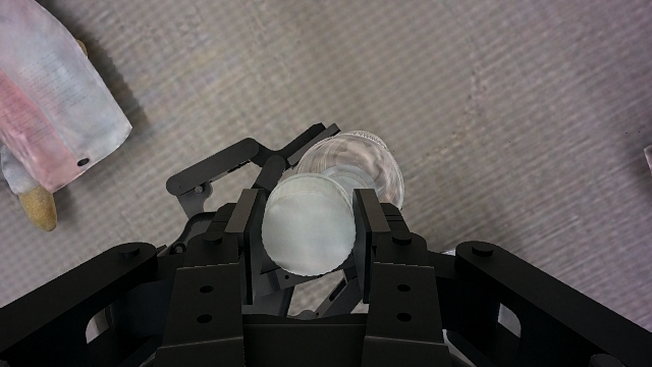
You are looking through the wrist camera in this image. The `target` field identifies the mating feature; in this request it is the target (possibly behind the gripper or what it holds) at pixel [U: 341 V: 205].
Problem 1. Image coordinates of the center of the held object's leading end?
(309, 215)

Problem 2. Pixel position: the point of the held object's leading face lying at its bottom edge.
(309, 254)

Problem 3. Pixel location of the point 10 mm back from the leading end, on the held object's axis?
(308, 227)

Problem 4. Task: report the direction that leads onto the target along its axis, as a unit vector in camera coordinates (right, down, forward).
[0.10, -0.13, 0.99]

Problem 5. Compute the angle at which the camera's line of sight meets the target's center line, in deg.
11

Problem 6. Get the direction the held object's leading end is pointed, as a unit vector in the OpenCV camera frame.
[-0.01, -0.33, 0.94]

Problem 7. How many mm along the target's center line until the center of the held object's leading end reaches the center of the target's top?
Unclear when looking along the axis: about 20 to 41 mm. A side view would settle it.

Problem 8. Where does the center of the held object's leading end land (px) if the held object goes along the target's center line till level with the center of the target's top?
(319, 199)

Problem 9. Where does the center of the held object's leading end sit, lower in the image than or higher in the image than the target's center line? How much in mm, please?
2.6 mm higher

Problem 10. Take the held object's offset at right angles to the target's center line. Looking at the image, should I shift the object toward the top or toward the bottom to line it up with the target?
Shift it toward the bottom of the image.

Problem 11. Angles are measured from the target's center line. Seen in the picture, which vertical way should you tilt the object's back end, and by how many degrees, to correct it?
Up, 12°

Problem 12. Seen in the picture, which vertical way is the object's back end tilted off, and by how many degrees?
Down, 12°

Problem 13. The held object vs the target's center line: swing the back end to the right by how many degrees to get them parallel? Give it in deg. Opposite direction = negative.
-6

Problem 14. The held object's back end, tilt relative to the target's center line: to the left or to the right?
Right

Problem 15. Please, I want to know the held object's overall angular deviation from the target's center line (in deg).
13
